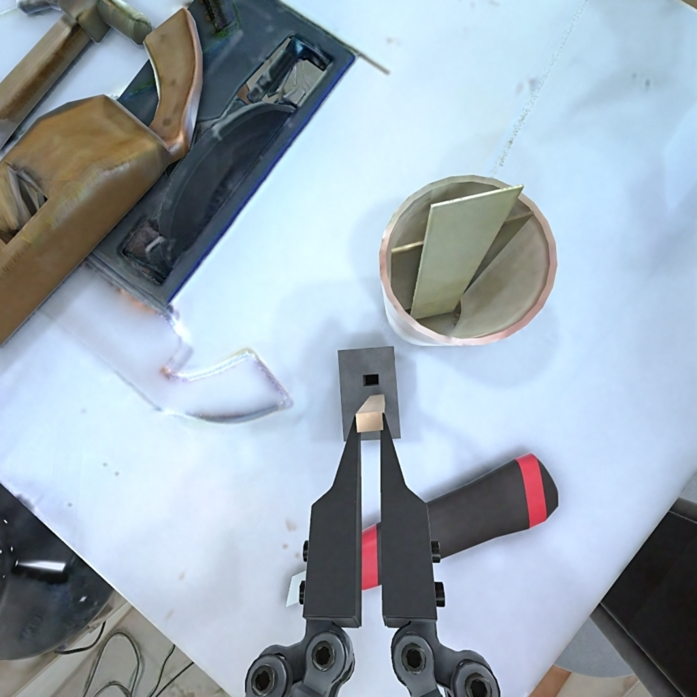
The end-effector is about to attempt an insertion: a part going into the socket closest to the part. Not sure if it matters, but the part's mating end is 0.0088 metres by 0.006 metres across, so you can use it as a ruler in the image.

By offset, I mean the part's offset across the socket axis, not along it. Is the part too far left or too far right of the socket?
right
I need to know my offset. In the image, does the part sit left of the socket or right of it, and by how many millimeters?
Right of it, 4.2 mm
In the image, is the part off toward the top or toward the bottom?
Bottom
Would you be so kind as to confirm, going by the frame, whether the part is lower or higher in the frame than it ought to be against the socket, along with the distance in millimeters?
Lower, 11.9 mm
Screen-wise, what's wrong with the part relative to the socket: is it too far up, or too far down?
It's too far down on the screen.
